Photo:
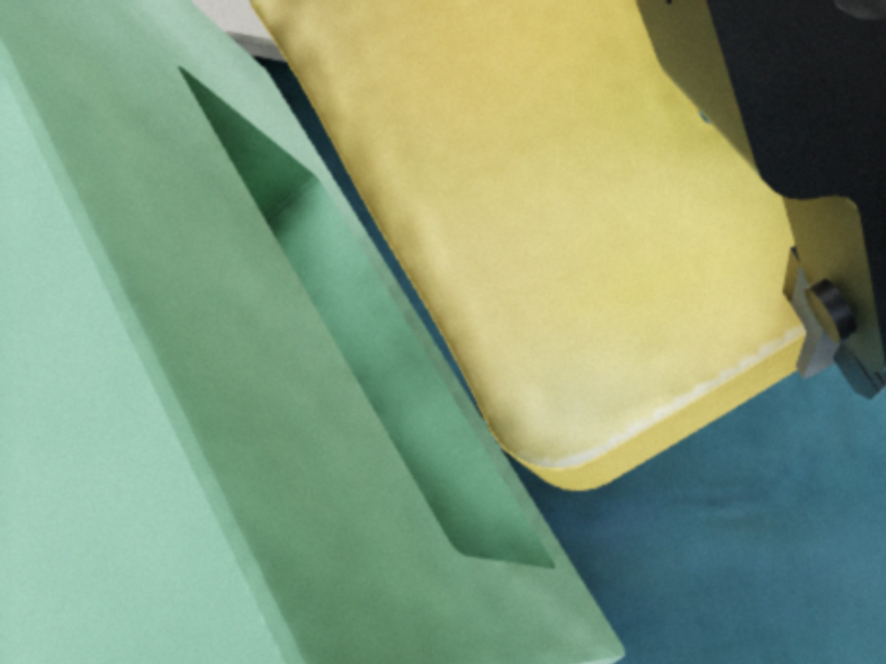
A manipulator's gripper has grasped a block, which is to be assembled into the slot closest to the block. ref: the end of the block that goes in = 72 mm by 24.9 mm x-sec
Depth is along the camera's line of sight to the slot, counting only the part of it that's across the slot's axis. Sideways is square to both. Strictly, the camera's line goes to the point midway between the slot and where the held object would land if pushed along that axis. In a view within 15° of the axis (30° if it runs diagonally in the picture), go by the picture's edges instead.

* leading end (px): [398, 254]
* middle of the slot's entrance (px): [371, 322]
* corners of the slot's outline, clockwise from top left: [173, 60], [318, 177], [558, 569], [456, 554]
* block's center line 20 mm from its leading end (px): [540, 171]
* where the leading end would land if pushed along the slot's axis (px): [335, 304]

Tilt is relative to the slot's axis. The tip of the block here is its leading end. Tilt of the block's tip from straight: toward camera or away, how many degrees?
Toward, 6.1°

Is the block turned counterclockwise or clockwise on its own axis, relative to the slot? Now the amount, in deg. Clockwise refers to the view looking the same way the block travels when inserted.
9.2° counterclockwise

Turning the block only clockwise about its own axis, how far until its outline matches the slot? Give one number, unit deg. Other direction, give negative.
9.2

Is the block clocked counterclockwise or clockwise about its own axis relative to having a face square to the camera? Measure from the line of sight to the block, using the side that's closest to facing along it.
clockwise

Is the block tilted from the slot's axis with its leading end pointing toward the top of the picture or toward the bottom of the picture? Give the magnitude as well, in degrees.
7.6° up

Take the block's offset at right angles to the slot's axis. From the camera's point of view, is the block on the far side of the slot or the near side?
The near side
